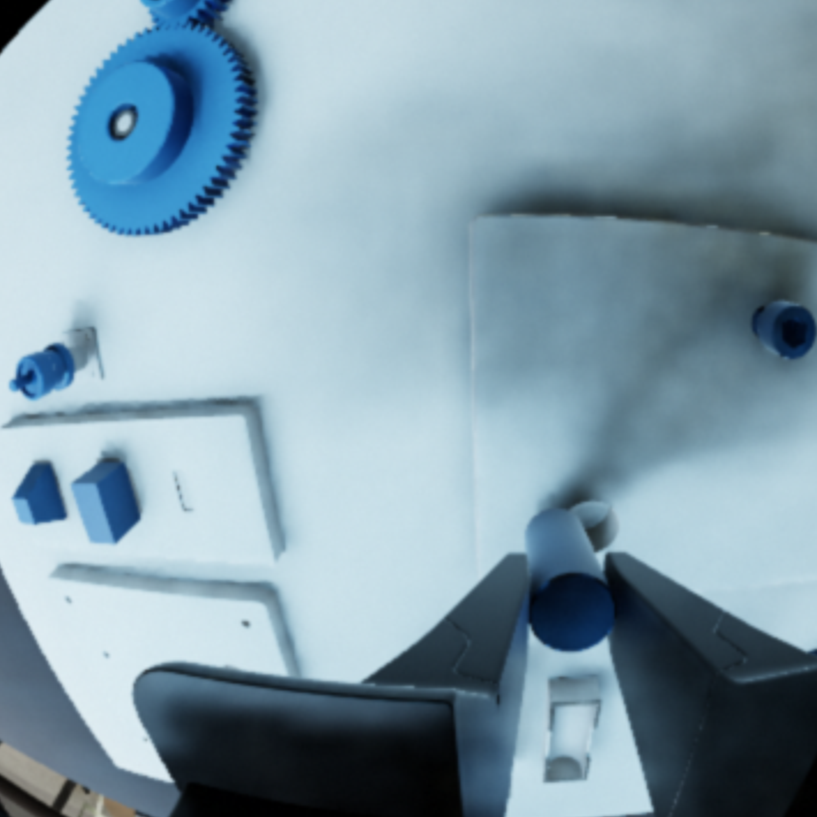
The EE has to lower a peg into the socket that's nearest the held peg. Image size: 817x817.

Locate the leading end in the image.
(554, 536)
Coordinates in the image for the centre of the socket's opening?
(589, 528)
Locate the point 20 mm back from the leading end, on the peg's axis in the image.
(560, 561)
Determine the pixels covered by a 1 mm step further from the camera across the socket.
3.1
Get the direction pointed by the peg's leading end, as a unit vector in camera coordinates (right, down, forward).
[0.03, -0.15, 0.99]
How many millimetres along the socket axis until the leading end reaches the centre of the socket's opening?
4.4 mm
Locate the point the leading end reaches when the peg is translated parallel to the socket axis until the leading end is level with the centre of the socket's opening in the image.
(552, 528)
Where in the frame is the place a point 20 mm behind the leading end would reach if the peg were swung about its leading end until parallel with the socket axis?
(562, 581)
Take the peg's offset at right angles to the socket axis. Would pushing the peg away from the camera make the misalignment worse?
No
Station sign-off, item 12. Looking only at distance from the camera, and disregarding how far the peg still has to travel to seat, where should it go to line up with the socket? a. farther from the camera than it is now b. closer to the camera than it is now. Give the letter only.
a
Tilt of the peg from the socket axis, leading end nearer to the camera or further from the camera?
Further
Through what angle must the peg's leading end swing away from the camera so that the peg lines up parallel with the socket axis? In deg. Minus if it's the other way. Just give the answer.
-15
